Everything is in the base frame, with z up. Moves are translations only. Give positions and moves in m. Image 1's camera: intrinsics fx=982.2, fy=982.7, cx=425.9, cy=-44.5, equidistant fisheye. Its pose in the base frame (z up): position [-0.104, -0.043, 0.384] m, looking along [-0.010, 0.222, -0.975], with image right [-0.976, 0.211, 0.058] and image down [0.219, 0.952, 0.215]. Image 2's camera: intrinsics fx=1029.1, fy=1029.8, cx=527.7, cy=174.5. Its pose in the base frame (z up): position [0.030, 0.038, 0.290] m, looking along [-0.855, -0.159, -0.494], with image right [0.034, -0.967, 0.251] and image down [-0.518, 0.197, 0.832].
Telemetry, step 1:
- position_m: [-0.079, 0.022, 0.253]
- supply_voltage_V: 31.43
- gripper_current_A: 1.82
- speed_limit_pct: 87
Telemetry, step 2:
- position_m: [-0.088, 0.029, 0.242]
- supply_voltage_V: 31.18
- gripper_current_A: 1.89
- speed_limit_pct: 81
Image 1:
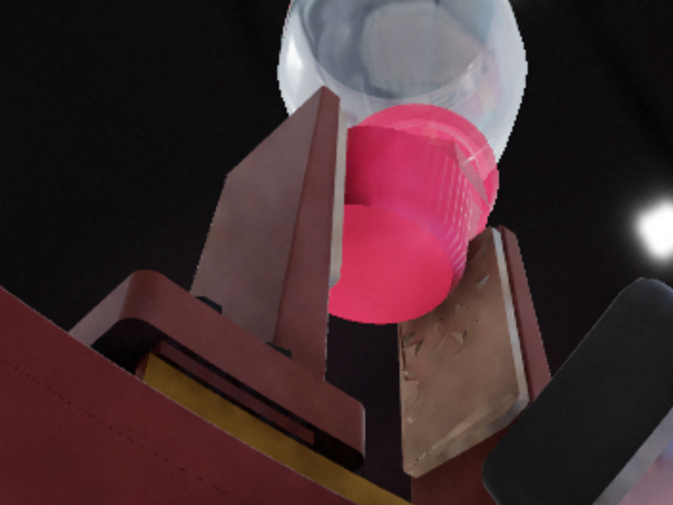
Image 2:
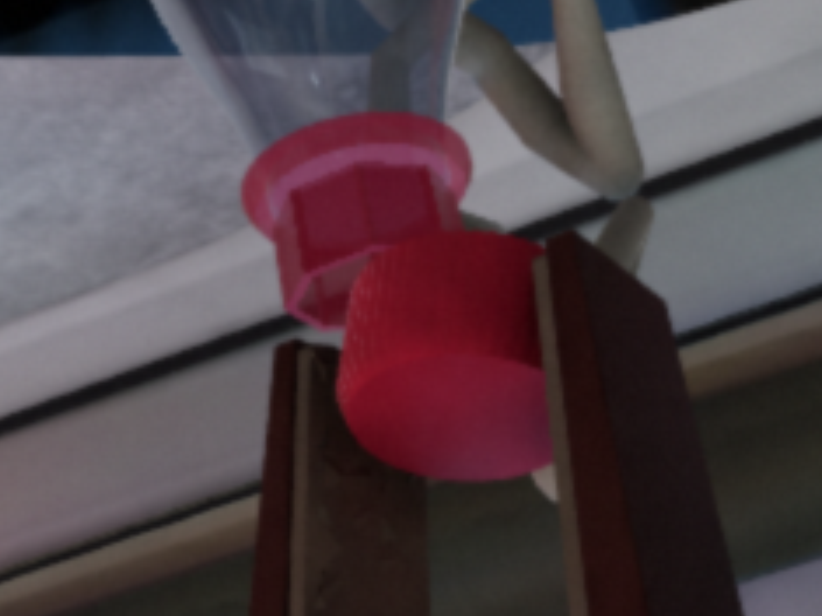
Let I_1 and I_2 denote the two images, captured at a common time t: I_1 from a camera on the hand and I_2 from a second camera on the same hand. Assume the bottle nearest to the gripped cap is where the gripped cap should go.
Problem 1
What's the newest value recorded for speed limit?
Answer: 81%
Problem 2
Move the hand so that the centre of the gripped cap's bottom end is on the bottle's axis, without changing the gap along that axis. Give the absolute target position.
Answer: [-0.093, 0.040, 0.242]
